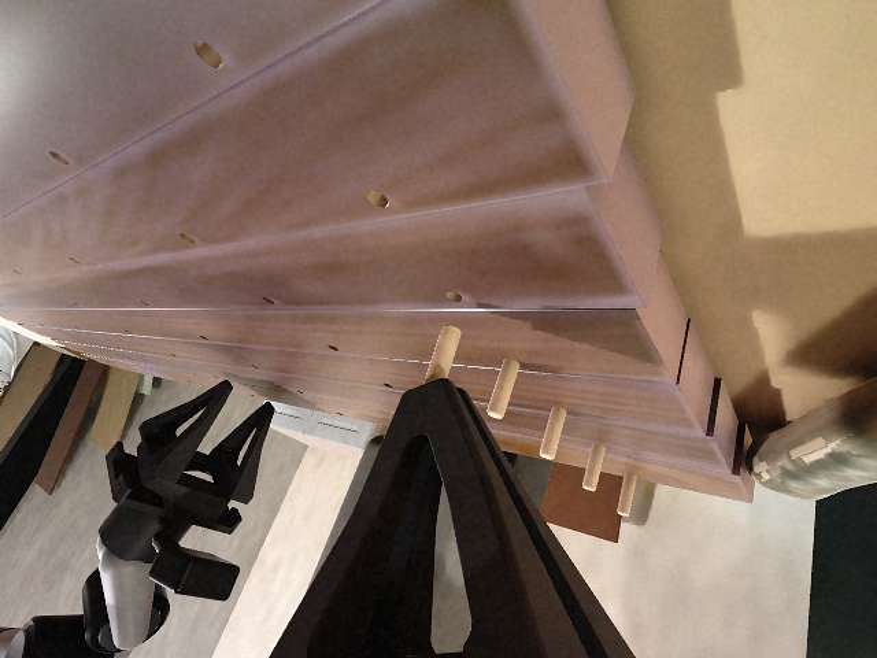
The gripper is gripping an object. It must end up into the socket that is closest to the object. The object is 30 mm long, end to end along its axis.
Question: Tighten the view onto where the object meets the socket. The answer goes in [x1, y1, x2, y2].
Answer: [370, 290, 520, 440]
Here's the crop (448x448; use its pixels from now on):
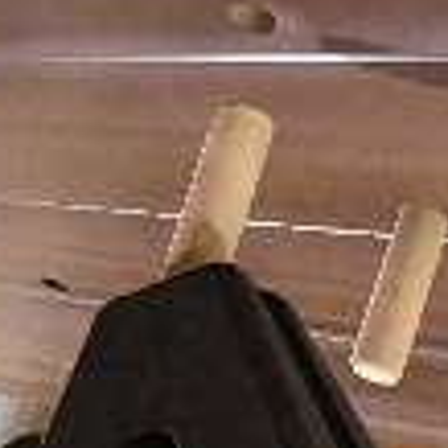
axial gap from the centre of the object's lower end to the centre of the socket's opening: 8.4 mm
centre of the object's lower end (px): (247, 114)
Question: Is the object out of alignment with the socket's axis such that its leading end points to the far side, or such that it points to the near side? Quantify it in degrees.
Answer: 3° to the near side
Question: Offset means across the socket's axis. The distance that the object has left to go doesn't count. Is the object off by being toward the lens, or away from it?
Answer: Away from the lens, 2.0 mm.
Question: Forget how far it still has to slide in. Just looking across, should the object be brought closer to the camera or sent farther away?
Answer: closer
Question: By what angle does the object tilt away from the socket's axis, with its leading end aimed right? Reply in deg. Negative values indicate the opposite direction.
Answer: -2
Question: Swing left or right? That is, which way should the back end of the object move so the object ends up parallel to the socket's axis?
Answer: left
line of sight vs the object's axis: 71°
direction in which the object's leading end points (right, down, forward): [0.31, -0.90, 0.32]
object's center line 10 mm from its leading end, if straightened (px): (210, 210)
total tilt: 4°
